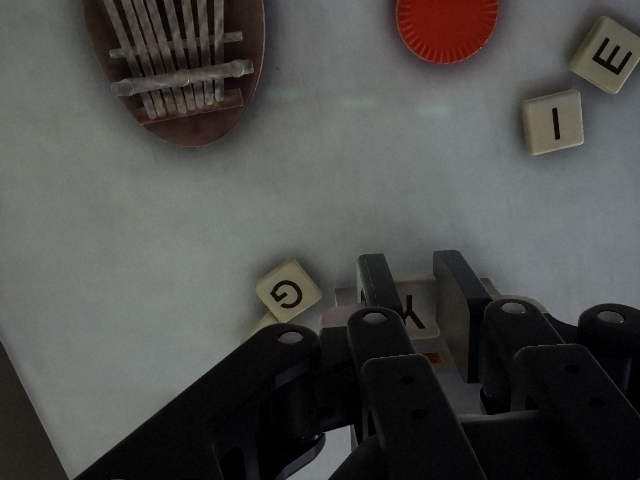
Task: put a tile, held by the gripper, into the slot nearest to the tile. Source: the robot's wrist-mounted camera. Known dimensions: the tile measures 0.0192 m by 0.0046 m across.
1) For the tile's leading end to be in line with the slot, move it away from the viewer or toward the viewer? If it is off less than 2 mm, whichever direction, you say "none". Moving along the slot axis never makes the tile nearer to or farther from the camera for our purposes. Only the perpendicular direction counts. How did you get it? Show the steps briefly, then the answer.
Leading end at (406, 337), slot at (405, 359)
Gap along the axis ≈ 6.0 mm
Pushed straight in, it lands at (406, 355)
Its miss has a component of 4.6 px away from the viewer
Scale that way ≈ 1.73 px/mm
Offset = 4.6 / 1.73 = 2.7 mm
So: toward

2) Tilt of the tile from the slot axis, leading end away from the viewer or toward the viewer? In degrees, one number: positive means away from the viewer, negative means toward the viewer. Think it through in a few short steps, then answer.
If it were straight, the tile would be seen about 61° from end-on
It's seen about 60° from end-on
Its tail end leans 61 - 60 = 1° toward the viewer, so its leading end points away from the viewer
So: 1

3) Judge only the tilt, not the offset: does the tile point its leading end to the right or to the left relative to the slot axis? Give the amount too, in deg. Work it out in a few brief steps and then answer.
Leading end at (406, 337)
10 mm back along its center line: (406, 307)
If it were straight, that would be at (405, 306)
The difference has a component of 0.8 px to the right
At about 3.47 px/mm, that's 0.8 / 3.47 = 0.2 mm
Its tail end leans asin(0.2 / 10) = 1° that way, so its leading end points to the left
So: left, 1 degree

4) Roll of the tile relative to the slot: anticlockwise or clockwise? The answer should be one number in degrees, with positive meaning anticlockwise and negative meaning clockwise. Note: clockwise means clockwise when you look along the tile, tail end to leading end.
1

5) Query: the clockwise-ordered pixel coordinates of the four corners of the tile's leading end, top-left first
(373, 335), (436, 331), (440, 339), (375, 343)

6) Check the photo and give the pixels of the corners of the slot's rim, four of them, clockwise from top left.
(369, 357), (437, 352), (442, 362), (372, 367)

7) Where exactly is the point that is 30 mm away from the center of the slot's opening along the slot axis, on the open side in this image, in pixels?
(403, 265)

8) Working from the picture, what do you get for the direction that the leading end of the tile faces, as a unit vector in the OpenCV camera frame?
[0.04, 0.93, 0.36]

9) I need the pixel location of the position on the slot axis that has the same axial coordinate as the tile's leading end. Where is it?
(405, 341)
